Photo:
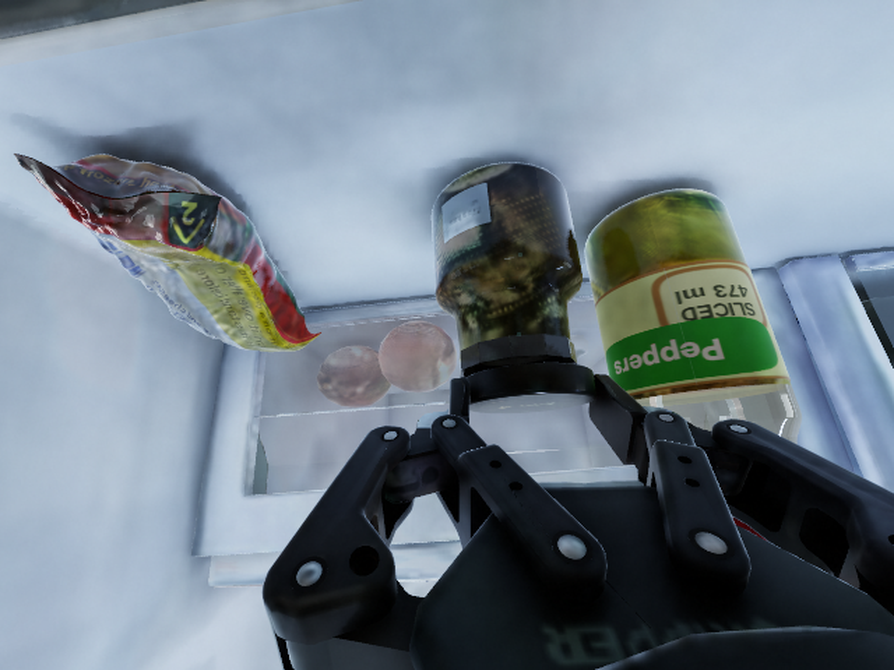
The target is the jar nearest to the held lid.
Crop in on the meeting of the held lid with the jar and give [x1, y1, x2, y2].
[440, 260, 650, 470]
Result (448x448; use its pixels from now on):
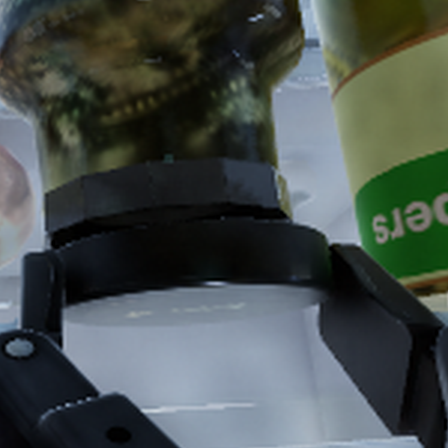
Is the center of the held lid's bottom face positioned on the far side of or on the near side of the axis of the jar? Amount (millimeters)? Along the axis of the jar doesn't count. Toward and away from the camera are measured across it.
Unclear from this view: somewhere between 5.0 mm to the near side and 9.0 mm to the far side. A closer look or another angle would help.
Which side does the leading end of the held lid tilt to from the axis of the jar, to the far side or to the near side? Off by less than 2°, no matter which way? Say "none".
none
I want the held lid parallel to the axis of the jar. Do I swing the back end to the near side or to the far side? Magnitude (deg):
Far side, 1°
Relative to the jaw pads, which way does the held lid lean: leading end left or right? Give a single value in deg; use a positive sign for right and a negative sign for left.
-1
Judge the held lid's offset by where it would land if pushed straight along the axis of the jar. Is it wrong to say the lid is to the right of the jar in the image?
No
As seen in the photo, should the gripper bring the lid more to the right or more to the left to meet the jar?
It should bring it more to the left.
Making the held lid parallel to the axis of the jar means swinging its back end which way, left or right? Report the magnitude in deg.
Right, 1°
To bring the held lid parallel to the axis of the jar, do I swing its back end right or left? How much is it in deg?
Right, 1°
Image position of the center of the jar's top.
[164, 235]
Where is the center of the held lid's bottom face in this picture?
[181, 253]
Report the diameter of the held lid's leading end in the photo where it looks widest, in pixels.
282 px
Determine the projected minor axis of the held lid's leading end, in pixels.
57 px
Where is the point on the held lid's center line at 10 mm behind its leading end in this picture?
[186, 300]
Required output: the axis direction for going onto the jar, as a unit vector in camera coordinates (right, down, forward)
[-0.06, -0.95, 0.31]
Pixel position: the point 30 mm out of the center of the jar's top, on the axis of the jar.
[181, 380]
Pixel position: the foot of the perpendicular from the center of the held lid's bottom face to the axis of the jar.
[166, 251]
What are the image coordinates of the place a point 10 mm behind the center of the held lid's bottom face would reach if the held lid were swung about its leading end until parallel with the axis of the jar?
[187, 300]
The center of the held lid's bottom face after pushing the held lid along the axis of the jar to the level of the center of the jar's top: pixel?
[179, 237]
